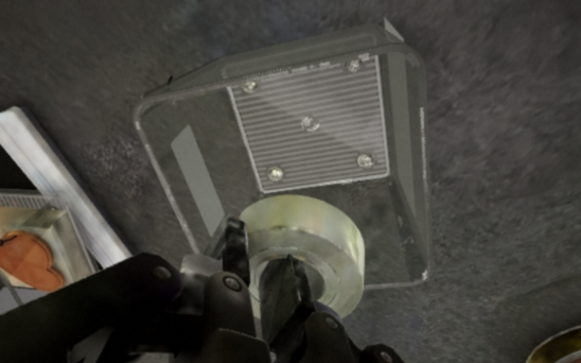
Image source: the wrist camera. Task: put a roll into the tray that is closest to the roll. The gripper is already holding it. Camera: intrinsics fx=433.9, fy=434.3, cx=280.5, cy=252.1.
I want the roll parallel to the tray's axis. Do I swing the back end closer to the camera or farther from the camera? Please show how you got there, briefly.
If it were straight, the roll would be seen about 40° from end-on
It's seen about 43° from end-on
Its back end leans 43 - 40 = 3° farther from the camera, so its leading end points closer to the camera
So: Closer
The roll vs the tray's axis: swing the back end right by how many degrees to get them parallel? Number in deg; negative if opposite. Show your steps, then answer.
Leading end at x=296, y=248
10 mm back along its center line: x=292, y=265
If it were straight, that would be at x=293, y=264
The difference has a component of 0.4 px left
At about 2.61 px/mm, that's 0.4 / 2.61 = 0.2 mm
Its back end leans asin(0.2 / 10) = 1° that way, so its leading end points right
So: 1
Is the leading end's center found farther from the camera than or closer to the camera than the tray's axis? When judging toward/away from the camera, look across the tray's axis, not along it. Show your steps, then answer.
Leading end at x=296, y=248, tray at x=295, y=202
Gap along the axis ≈ 7.9 mm
Pushed straight in, it lands at x=298, y=236
Its miss has a component of 32.0 px farther from the camera
Scale that way ≈ 2.01 px/mm
Offset = 32.0 / 2.01 = 15.9 mm
So: Farther
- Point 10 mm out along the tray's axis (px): x=292, y=217
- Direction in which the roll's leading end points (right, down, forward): [0.16, -0.68, 0.71]
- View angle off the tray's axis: 35 degrees
